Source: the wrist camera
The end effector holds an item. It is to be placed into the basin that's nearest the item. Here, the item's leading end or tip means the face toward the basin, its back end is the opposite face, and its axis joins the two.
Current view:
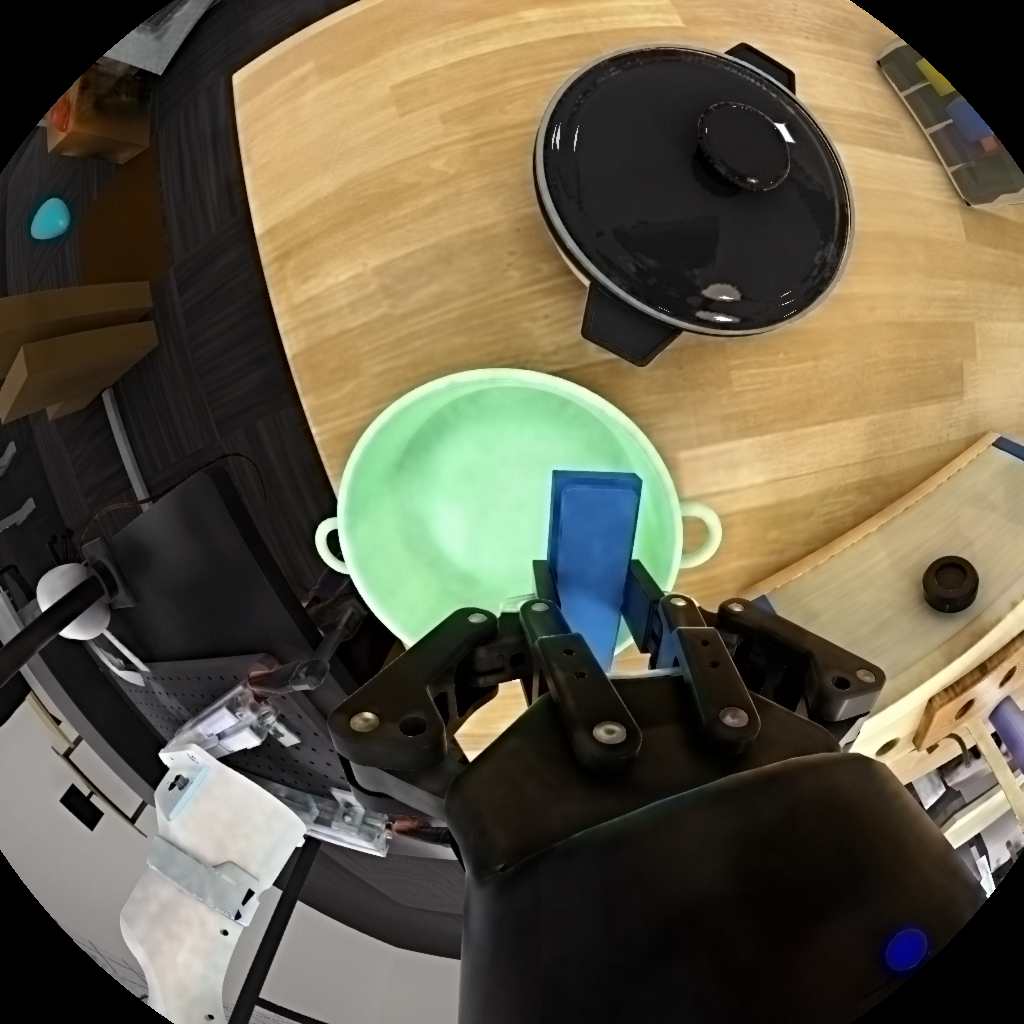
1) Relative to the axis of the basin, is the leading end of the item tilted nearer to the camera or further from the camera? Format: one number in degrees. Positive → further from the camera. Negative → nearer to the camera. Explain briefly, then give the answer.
Leading end at (583, 583)
10 mm back along its center line: (587, 596)
If it were straight, that would be at (583, 597)
The difference has a component of 1.3 px nearer to the camera
At about 2.09 px/mm, that's 1.3 / 2.09 = 0.6 mm
Its back end leans asin(0.6 / 10) = 3° that way, so its leading end points further from the camera
Answer: +3
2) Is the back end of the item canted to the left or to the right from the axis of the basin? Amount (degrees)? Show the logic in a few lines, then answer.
Leading end at (583, 583)
10 mm back along its center line: (587, 596)
If it were straight, that would be at (583, 597)
The difference has a component of 3.3 px to the right
At about 2.53 px/mm, that's 3.3 / 2.53 = 1.3 mm
Its back end leans asin(1.3 / 10) = 7° that way, so its leading end points to the left
Answer: 7° right
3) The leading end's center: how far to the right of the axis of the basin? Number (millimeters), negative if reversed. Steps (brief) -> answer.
Leading end at (583, 583), basin at (500, 555)
Gap along the axis ≈ 8.0 mm
Pushed straight in, it lands at (582, 573)
Its miss has a component of 84.0 px to the right
Scale that way ≈ 2.35 px/mm
Offset = 84.0 / 2.35 = 35.7 mm
Answer: +35.7
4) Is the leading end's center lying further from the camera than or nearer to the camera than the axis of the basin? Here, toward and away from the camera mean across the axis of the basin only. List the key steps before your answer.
Leading end at (583, 583), basin at (500, 555)
Gap along the axis ≈ 8.0 mm
Pushed straight in, it lands at (582, 573)
Its miss has a component of 8.5 px further from the camera
Scale that way ≈ 2.01 px/mm
Offset = 8.5 / 2.01 = 4.2 mm
Answer: further
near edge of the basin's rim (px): (510, 379)
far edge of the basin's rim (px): (493, 675)
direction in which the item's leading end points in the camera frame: [-0.01, -0.36, 0.93]
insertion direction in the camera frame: [0.12, -0.40, 0.91]
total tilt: 8°
